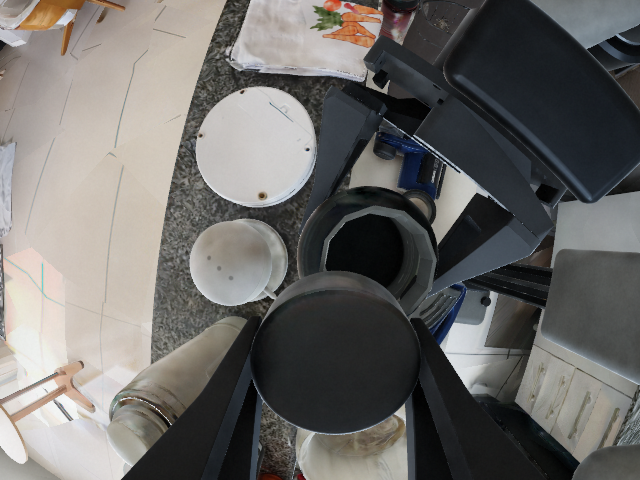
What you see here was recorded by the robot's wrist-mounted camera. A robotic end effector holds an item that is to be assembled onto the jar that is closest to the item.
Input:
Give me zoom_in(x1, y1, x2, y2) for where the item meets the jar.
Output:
zoom_in(190, 120, 550, 480)
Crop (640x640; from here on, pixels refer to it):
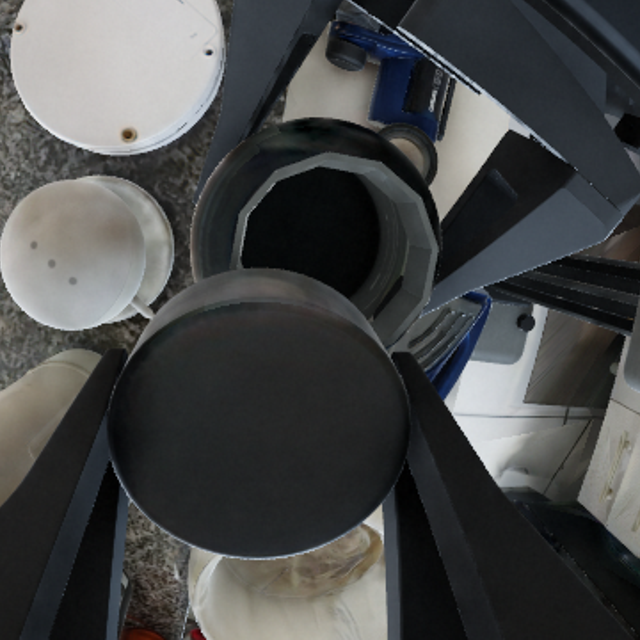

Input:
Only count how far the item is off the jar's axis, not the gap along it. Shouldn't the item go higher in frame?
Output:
Yes

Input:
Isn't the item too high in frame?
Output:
No

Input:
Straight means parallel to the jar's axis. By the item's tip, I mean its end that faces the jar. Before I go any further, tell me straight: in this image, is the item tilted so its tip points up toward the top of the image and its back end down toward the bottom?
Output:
Yes

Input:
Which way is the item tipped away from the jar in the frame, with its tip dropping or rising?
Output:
rising

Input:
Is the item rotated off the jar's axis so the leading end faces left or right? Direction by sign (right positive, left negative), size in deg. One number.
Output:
-1.0
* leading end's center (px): [258, 391]
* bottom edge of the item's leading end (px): [256, 496]
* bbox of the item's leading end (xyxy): [130, 266, 384, 495]
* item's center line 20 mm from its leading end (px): [261, 448]
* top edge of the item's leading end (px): [260, 265]
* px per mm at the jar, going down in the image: 5.2

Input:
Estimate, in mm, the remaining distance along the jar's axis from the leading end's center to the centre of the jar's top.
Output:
Hard to tell when looking along the axis: roughly 7 to 19 mm. A side view would help.
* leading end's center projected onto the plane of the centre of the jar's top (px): [258, 376]
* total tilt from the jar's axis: 7.2 deg
